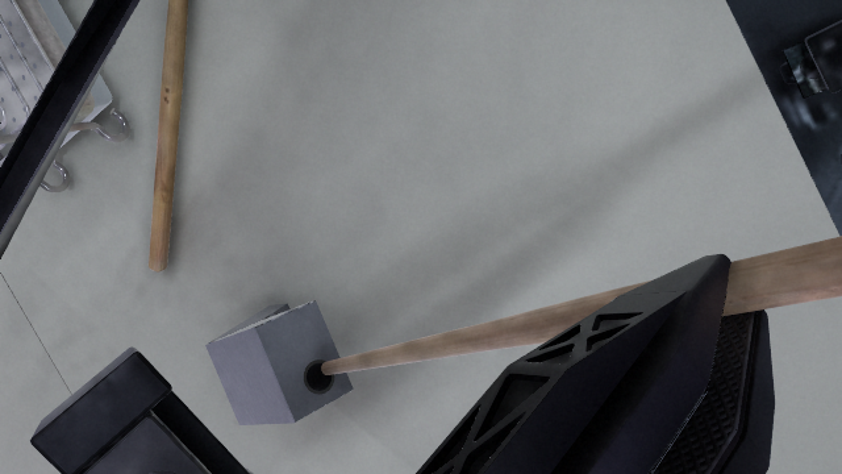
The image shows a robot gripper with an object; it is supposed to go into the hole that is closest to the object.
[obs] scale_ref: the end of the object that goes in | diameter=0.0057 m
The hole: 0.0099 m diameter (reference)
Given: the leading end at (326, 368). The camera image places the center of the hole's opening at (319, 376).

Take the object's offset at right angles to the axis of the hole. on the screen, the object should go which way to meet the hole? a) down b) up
a

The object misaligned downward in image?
No

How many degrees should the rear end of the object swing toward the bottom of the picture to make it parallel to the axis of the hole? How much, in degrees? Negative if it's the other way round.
0

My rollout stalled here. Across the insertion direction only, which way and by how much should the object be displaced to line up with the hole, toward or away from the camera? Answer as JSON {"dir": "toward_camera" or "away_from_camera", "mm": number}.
{"dir": "toward_camera", "mm": 2}

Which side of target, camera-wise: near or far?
Far.

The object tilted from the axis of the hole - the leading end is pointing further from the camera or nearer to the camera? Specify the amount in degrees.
0°

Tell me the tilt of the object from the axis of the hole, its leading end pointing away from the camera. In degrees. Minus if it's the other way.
0
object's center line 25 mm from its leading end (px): (360, 361)
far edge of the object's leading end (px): (332, 367)
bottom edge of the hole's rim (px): (321, 390)
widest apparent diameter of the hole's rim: 28 px
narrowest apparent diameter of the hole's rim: 25 px
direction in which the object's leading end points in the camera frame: [-0.55, 0.24, 0.80]
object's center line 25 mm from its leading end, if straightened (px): (360, 362)
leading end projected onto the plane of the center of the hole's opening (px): (322, 369)
